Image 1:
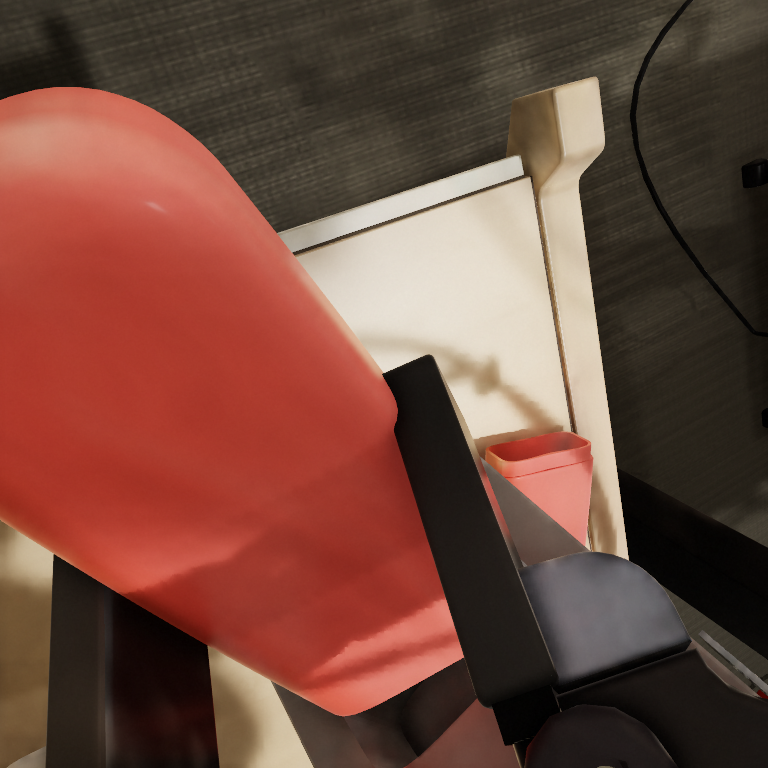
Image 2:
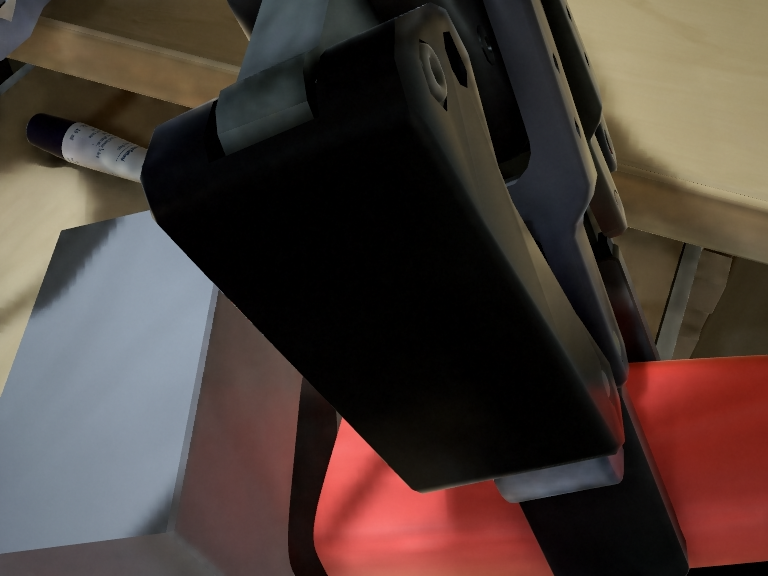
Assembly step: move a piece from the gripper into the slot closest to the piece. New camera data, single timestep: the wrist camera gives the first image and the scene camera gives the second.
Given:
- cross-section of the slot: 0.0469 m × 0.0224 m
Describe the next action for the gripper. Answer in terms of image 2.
Swing the piece's back end 3 degrees toward the top of the picture and 3 degrees to the far side, pivoting on its leading end. Turn it 14 degrees counterclockwise, as seen from its back end. Shift the piece 2 mm toward the top of the picture and 4 mm to the near side. Then slide it straight in.

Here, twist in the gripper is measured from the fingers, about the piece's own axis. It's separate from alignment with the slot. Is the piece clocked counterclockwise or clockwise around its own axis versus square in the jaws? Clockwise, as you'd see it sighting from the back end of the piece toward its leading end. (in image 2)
counterclockwise
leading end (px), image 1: [417, 626]
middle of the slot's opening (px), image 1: [442, 649]
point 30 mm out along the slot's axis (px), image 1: [372, 603]
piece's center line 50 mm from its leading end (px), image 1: [292, 510]
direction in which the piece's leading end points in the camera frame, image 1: [0.38, 0.60, 0.70]
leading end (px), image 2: [346, 480]
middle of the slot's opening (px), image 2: [315, 474]
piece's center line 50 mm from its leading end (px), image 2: [593, 462]
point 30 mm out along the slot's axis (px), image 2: [458, 455]
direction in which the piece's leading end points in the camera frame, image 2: [-0.95, 0.13, 0.29]
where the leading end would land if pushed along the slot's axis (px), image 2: [322, 483]
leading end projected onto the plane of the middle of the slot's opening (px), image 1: [427, 633]
